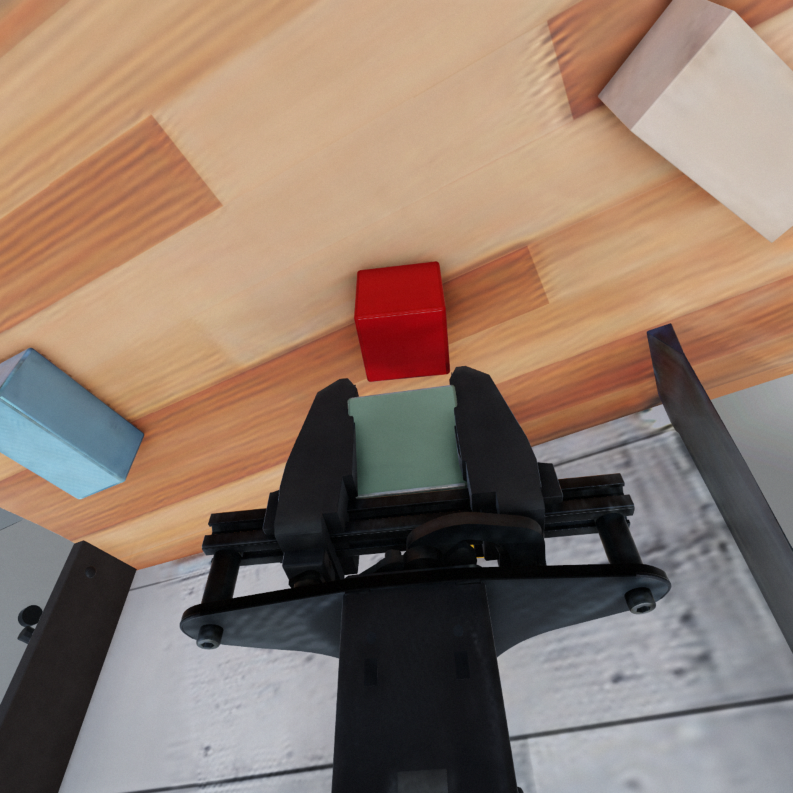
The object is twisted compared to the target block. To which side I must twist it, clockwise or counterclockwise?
Clockwise
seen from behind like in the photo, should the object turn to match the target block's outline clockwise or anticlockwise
clockwise
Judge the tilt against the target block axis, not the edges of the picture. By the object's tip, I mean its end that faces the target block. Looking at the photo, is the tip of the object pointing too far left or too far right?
It's pointing too far left.
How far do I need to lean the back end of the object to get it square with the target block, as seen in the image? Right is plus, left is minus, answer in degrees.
-2.3°
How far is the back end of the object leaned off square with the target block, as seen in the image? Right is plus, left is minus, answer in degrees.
2.3°
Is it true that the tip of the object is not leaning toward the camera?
No
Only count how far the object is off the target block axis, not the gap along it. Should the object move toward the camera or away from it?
away
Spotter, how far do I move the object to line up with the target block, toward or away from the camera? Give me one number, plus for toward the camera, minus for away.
-2.0 mm
